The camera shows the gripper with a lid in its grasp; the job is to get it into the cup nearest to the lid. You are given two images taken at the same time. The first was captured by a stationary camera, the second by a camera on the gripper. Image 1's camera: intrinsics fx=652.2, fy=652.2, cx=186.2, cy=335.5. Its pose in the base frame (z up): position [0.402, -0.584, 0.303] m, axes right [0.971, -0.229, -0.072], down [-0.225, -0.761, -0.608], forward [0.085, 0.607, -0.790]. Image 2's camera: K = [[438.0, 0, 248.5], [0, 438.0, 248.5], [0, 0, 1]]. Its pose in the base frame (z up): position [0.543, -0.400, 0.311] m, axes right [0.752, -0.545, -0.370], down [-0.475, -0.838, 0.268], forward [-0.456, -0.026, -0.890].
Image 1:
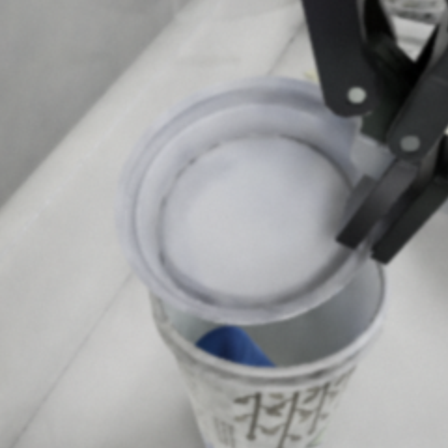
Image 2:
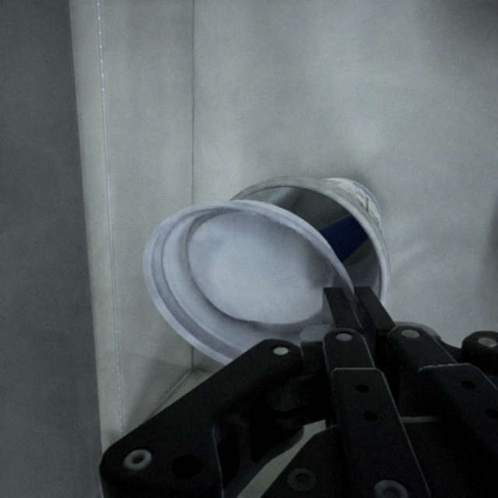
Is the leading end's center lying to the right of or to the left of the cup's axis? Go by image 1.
Left

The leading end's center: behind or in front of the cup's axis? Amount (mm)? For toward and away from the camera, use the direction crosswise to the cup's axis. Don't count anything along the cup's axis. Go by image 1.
8.2 mm behind

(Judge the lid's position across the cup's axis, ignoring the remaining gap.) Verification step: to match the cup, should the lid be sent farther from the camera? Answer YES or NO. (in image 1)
NO

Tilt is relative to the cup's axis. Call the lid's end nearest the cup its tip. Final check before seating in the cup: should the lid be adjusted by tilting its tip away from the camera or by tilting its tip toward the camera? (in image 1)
It should be adjusted by tilting its tip 19.6° toward the camera.

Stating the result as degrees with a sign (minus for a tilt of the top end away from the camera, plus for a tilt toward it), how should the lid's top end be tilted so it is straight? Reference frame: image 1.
-19.6°
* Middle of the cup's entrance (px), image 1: (267, 273)
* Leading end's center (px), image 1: (253, 220)
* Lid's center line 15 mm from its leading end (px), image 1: (248, 199)
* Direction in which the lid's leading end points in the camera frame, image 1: [0.20, 0.31, 0.93]
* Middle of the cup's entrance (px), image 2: (288, 274)
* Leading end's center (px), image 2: (259, 272)
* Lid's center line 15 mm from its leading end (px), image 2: (247, 295)
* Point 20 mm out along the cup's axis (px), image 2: (275, 288)
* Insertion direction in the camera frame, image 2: [0.37, -0.27, 0.89]
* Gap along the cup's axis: 18.9 mm
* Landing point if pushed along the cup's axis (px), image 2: (273, 259)
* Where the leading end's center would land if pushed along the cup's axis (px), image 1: (253, 257)
